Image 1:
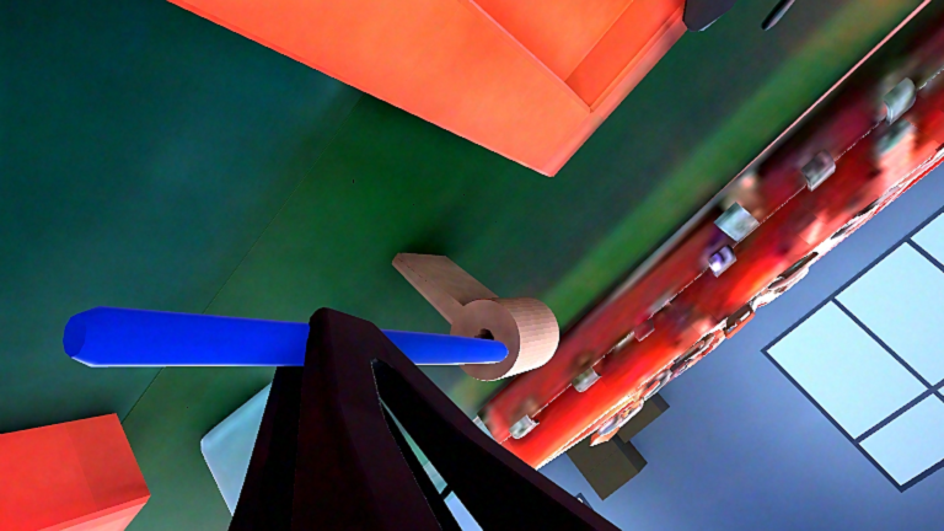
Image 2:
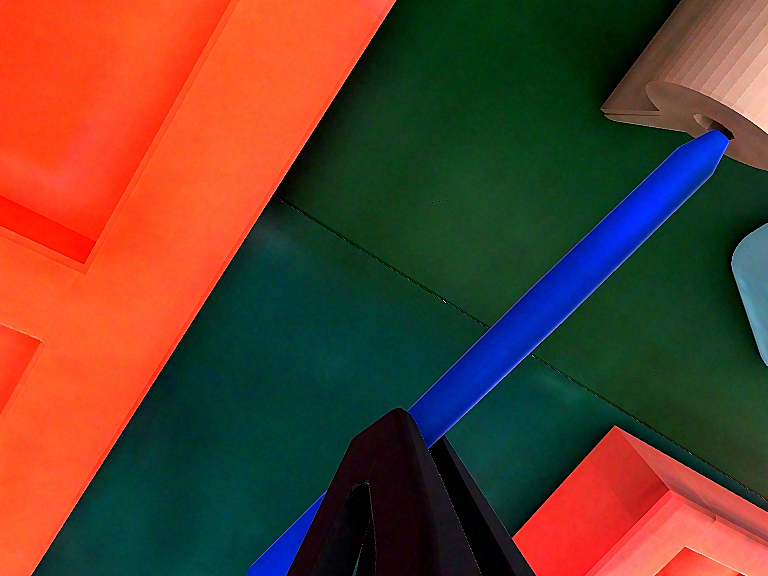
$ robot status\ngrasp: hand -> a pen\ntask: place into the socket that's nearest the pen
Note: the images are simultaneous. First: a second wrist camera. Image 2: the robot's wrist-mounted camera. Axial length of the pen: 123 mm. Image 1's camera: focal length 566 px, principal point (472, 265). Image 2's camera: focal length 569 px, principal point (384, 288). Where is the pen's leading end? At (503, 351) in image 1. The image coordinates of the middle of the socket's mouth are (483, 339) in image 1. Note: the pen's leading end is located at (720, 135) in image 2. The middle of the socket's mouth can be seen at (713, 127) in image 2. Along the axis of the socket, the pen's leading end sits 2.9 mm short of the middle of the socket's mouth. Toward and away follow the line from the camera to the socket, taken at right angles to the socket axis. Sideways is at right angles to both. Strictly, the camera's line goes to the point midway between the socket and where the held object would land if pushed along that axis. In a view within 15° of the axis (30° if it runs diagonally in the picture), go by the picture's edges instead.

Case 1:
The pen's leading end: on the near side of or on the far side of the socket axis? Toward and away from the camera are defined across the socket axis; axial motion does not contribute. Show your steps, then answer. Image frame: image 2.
Image 2: leading end at (720, 135), socket at (713, 127)
Image 1: leading end at (503, 351), socket at (483, 339)
Let g be the gap along the axis, d the offset away from image 2's camera, and s the offset to the right in image 2
s ≈ 1.7 mm
In image 2 it looks 0.5 mm out along the axis: 0.97 g + 0.24 d = 0.5
In image 1 it looks -5.6 mm out along the axis: 0.5 g + 0.81 d + 0.29 s = -5.6
Solving: g = 2.8 mm, d = -9.3 mm
Final answer: near side
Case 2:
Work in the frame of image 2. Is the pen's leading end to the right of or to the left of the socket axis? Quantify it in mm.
1.7 mm right
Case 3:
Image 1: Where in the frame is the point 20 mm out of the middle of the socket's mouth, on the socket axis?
(450, 345)
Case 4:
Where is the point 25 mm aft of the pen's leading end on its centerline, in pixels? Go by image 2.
(598, 254)
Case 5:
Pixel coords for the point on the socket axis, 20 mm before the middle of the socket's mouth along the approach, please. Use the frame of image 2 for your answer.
(634, 224)
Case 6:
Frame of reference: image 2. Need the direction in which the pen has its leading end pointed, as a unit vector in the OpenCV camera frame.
[0.64, -0.71, -0.28]
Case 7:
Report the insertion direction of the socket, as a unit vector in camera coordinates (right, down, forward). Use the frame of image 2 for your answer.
[0.55, -0.79, -0.26]
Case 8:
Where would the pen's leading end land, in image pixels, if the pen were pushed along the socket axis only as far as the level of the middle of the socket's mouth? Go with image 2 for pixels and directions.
(734, 119)
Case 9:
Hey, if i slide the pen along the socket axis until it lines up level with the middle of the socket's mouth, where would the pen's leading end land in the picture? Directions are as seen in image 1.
(508, 350)
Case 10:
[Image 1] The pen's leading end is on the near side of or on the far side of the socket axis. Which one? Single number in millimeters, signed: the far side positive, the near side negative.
-8.0
